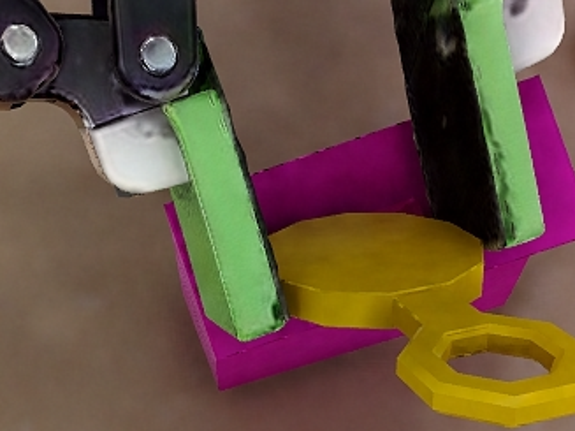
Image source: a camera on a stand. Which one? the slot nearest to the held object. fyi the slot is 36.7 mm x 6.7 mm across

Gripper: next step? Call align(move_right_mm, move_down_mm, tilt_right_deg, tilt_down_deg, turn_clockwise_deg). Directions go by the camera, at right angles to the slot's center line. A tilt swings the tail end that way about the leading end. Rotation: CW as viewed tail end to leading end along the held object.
align(1.4, 1.9, -16, -26, -11)

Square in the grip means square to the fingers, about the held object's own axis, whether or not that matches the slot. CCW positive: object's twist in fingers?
-10°

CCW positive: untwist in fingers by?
+10°

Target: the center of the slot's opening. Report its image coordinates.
(329,245)

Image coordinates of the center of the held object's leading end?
(324,231)

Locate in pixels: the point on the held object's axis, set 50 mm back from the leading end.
(471,346)

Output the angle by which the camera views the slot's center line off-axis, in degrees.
10°

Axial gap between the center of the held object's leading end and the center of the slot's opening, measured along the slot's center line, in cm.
Can't tell exactly from nearly end-on: about 0.00 to 1.70 cm. A side view would help.

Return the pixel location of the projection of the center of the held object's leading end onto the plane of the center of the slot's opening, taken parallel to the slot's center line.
(321,235)

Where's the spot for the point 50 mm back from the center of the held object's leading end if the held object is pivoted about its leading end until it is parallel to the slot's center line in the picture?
(374,175)
